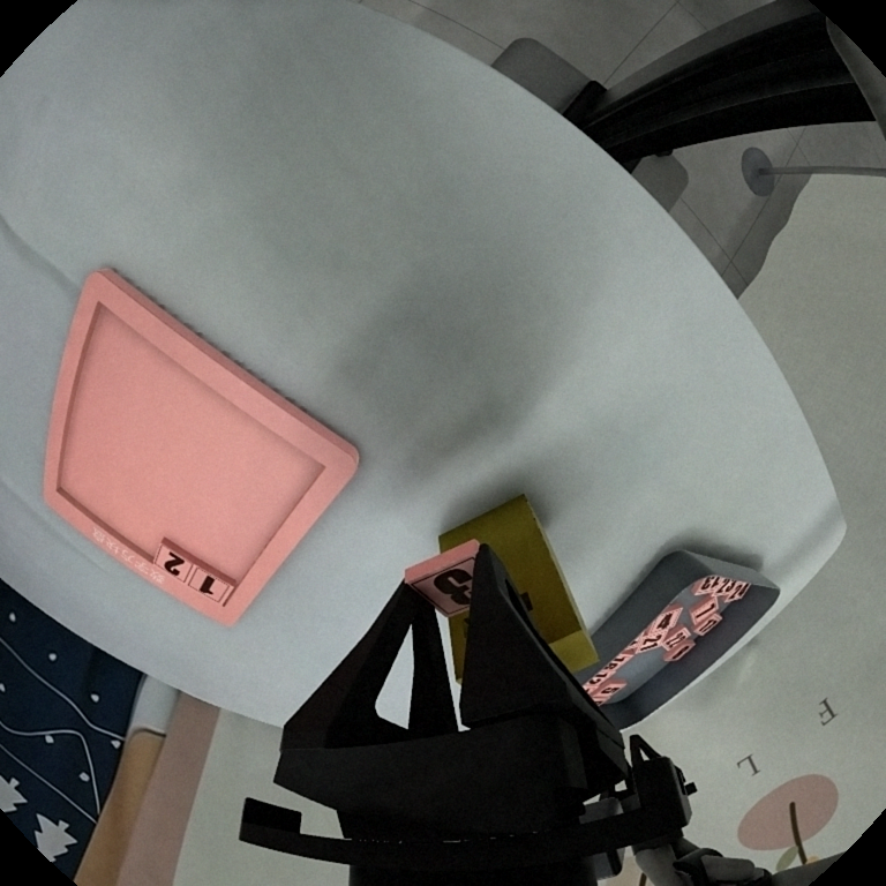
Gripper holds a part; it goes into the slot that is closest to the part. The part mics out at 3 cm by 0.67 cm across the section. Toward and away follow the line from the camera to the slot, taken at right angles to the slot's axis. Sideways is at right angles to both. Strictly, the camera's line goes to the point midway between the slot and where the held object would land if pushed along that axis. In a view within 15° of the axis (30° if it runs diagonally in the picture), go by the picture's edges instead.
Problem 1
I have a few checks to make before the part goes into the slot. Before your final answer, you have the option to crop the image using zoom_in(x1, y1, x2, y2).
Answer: zoom_in(390, 500, 590, 700)
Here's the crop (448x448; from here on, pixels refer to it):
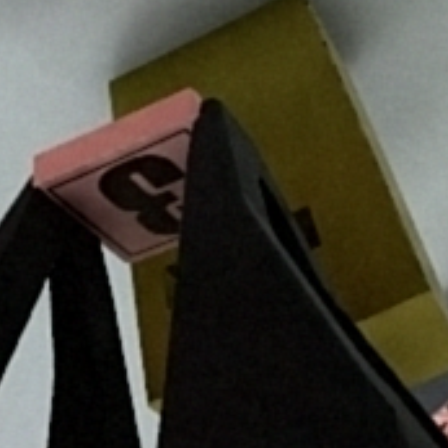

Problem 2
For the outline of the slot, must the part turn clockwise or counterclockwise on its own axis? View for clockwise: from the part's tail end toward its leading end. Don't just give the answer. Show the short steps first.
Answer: Across its leading end, its midline runs from (126,250) to (273,191)
Matched to the slot, that would run from (126,254) to (272,187)
So it's rolled about 4° clockwise
Answer: Counterclockwise

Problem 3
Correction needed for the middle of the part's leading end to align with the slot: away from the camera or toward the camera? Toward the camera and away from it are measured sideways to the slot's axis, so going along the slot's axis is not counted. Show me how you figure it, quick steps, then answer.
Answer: Leading end at (198,222), slot at (238,258)
Gap along the axis ≈ 25.2 mm
Pushed straight in, it lands at (253,285)
Its miss has a component of 30.1 px toward the camera
Scale that way ≈ 3.8 px/mm
Offset = 30.1 / 3.8 = 7.9 mm
Answer: Away

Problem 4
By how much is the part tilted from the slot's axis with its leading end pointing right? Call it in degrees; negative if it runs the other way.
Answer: 4

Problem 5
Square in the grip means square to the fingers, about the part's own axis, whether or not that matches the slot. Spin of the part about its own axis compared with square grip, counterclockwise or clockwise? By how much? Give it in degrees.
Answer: 1 deg counterclockwise

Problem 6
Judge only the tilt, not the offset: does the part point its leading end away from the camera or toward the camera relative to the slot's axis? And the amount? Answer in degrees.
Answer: 3 deg away

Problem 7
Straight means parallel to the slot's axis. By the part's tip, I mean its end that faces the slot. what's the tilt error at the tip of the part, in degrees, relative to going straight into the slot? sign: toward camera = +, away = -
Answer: -3°

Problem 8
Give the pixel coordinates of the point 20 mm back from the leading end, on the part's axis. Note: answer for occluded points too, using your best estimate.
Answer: (141,169)

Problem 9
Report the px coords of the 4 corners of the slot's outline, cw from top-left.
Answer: (161,268), (308,205), (321,245), (167,309)

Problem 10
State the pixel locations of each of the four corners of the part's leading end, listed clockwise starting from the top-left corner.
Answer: (124,235), (270,176), (277,206), (127,265)

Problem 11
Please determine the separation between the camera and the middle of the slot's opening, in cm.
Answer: 18.7 cm

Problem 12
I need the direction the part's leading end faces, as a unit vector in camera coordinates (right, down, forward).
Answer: [0.52, 0.69, 0.50]

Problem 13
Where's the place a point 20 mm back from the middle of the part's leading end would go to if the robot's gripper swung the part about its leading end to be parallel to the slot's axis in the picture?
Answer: (144,161)
